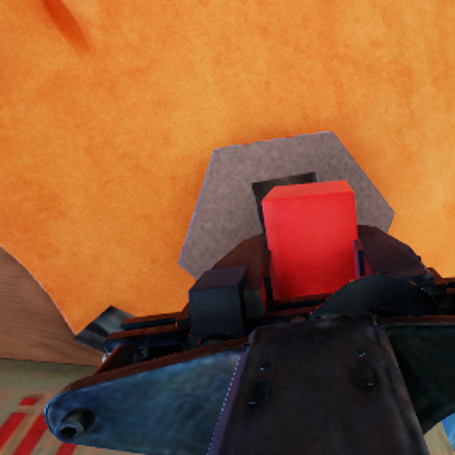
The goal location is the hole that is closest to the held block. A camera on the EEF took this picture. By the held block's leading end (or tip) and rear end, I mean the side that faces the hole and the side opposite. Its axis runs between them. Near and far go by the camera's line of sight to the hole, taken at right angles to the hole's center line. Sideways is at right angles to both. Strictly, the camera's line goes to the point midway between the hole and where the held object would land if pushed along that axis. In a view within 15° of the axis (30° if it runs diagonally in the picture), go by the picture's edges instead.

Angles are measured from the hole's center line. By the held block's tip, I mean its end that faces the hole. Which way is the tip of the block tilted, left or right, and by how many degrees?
Right, 9.9 degrees
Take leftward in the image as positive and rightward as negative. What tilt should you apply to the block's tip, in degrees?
9.9°
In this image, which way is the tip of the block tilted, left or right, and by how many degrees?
Right, 9.9 degrees
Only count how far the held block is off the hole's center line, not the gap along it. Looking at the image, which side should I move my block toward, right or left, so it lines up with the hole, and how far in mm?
Left, 5.5 mm
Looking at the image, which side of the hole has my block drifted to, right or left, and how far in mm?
Right, 5.5 mm
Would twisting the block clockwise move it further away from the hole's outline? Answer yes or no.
Yes
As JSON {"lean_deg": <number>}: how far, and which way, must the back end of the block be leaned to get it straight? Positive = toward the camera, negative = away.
{"lean_deg": -4.8}
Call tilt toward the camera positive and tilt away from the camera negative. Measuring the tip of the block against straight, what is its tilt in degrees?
-4.8°
